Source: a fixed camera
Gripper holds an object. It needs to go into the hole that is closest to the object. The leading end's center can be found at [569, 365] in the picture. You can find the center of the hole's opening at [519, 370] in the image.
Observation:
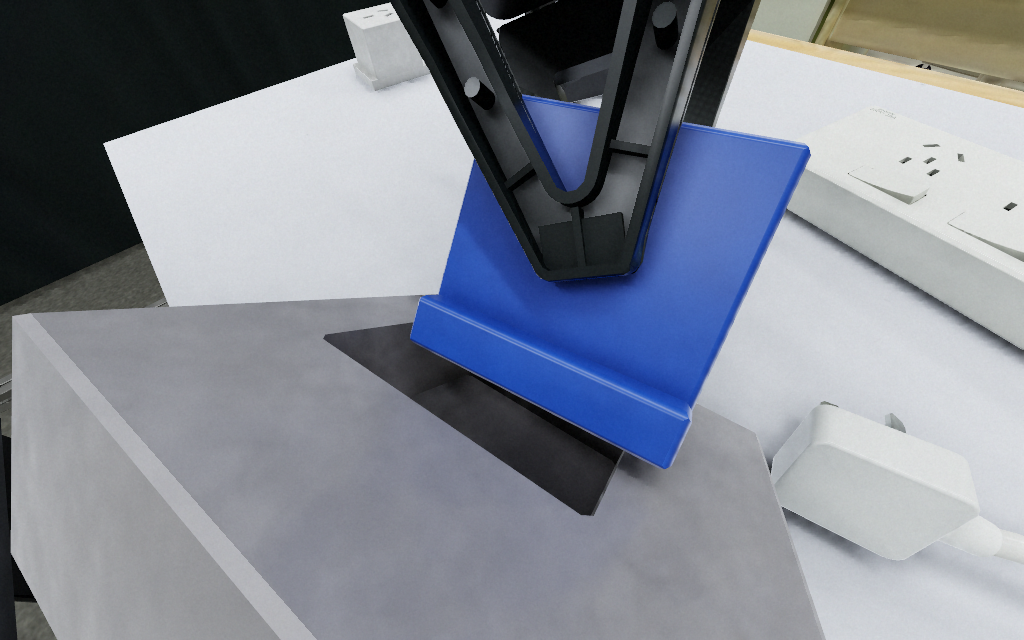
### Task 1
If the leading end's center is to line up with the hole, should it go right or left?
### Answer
Left
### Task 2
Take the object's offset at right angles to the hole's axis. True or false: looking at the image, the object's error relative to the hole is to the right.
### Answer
True
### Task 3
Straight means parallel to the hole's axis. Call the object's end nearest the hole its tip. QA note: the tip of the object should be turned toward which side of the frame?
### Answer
Left
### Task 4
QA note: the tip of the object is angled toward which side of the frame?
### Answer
Right
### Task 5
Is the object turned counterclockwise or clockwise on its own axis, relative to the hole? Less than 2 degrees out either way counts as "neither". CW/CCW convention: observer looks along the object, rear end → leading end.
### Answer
neither
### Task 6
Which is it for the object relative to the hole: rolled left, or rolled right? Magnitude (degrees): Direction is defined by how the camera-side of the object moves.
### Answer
Right, 1 degree
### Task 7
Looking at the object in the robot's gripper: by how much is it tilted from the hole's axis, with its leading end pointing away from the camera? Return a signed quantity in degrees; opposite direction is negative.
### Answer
-1
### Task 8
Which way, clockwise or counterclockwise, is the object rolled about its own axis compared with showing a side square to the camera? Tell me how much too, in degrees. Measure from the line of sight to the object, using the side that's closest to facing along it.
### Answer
Clockwise, 12 degrees
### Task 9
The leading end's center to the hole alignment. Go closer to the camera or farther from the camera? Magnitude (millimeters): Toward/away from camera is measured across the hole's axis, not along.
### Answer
Closer, 8.2 mm
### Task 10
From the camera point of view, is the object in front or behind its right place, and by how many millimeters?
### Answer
Behind, 8.2 mm
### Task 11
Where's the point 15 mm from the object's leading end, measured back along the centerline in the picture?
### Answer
[593, 299]
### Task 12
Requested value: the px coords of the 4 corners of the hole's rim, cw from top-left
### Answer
[318, 335], [491, 311], [652, 393], [590, 521]
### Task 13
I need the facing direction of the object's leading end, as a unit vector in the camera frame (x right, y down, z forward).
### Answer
[-0.29, 0.93, 0.24]
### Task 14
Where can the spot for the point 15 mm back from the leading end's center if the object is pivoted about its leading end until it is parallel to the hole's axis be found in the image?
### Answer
[597, 301]
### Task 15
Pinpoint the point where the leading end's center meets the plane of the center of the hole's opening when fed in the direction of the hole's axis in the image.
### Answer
[565, 375]
